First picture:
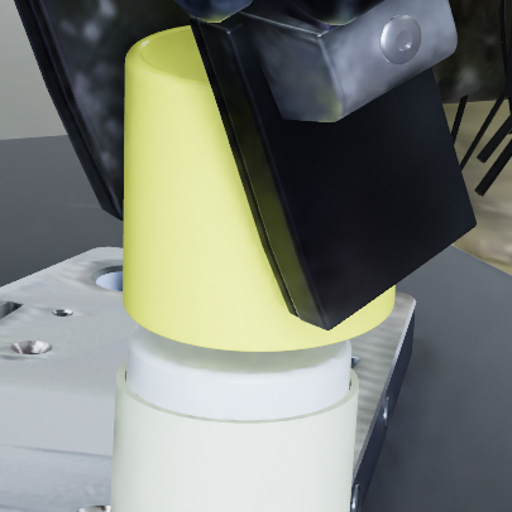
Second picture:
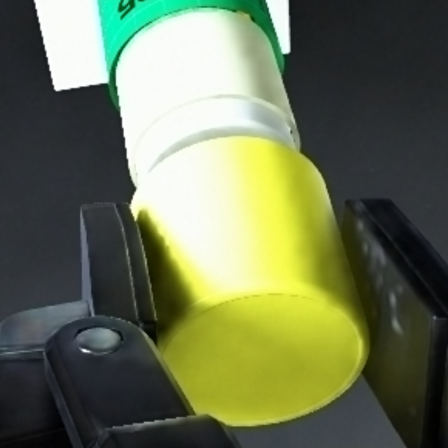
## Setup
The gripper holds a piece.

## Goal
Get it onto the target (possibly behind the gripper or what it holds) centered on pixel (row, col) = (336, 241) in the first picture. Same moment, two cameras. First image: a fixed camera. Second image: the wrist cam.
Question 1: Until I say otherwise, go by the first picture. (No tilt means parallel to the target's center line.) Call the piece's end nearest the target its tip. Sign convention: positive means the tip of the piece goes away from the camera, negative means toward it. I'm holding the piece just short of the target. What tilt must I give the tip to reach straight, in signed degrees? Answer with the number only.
-3.5
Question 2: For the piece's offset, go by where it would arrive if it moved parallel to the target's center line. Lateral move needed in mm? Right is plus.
-1.8 mm
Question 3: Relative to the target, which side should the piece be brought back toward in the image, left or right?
Left
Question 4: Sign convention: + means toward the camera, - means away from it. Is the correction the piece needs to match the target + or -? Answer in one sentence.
The correction is +.
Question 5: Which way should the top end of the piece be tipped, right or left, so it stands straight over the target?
It should be tipped right.
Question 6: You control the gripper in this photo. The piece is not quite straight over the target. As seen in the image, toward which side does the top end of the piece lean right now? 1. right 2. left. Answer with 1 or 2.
2
